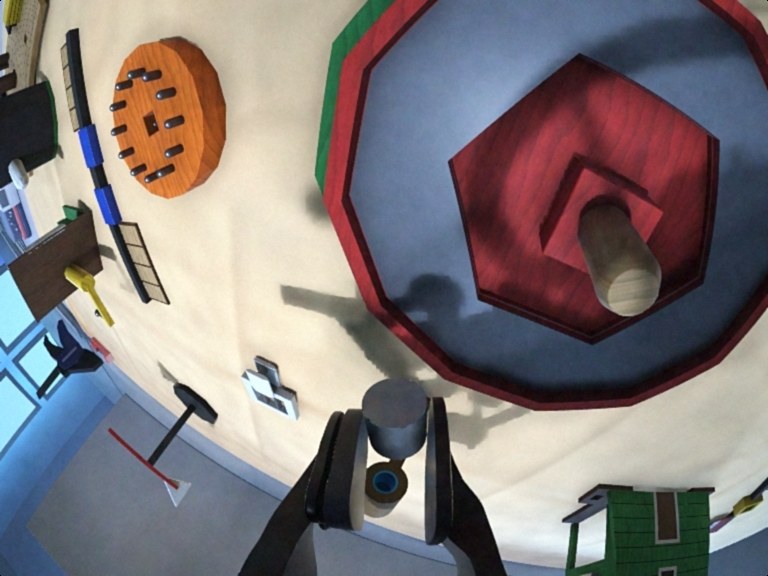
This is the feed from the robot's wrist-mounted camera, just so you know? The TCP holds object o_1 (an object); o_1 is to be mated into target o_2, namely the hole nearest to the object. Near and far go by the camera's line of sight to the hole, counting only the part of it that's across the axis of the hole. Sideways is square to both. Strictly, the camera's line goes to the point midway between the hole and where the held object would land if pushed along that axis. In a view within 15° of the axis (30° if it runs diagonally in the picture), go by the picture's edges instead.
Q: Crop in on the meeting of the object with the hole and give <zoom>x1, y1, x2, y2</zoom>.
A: <zoom>360, 410, 470, 520</zoom>
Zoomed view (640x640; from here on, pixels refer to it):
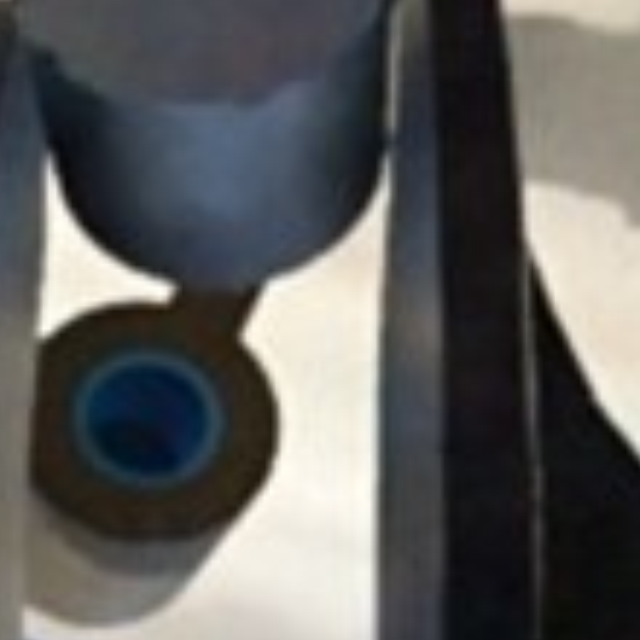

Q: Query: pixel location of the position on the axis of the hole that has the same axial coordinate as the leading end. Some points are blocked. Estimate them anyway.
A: (207, 299)

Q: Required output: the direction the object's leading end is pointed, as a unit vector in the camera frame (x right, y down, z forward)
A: [0.08, 0.83, 0.54]

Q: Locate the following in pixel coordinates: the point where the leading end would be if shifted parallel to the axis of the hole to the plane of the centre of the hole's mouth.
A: (170, 399)

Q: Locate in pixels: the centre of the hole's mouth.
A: (147, 418)

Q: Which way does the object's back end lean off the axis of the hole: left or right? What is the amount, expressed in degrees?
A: 13.9° left

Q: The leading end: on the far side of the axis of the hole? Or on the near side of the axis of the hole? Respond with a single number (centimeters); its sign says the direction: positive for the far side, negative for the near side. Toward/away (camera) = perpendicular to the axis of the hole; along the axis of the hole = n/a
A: 0.2

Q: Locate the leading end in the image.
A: (233, 276)

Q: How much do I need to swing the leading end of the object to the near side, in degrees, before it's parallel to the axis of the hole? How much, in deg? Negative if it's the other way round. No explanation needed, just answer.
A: -0.8

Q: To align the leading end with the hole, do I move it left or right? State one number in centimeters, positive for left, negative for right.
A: 0.1

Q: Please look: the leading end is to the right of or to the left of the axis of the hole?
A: Right

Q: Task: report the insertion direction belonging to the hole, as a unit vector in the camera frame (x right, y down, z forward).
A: [-0.13, 0.76, 0.63]

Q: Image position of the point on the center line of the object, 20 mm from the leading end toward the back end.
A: (217, 124)
